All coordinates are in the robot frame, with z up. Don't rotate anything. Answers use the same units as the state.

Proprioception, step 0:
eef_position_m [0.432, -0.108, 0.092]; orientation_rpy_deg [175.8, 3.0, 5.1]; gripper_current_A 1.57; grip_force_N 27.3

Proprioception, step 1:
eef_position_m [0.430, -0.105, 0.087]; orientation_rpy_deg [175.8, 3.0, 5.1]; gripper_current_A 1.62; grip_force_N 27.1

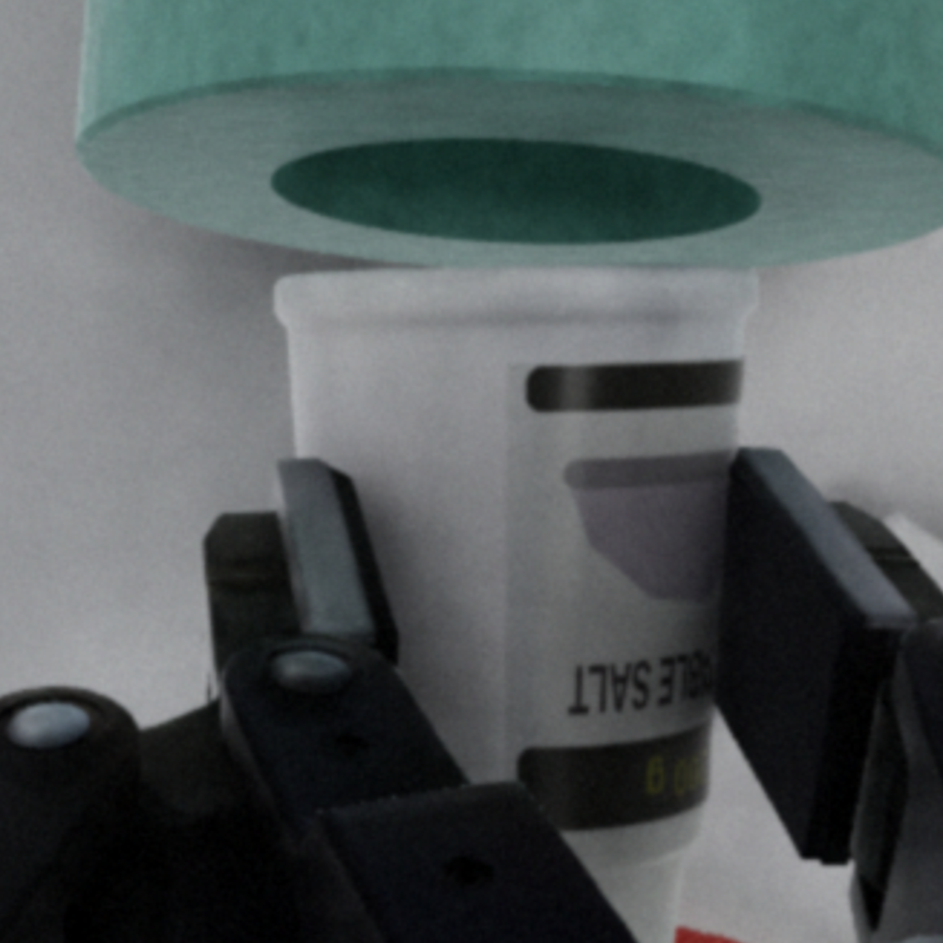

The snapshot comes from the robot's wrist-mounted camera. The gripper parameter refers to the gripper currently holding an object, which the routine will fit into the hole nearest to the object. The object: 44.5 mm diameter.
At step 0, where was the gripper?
[0.432, -0.108, 0.092]
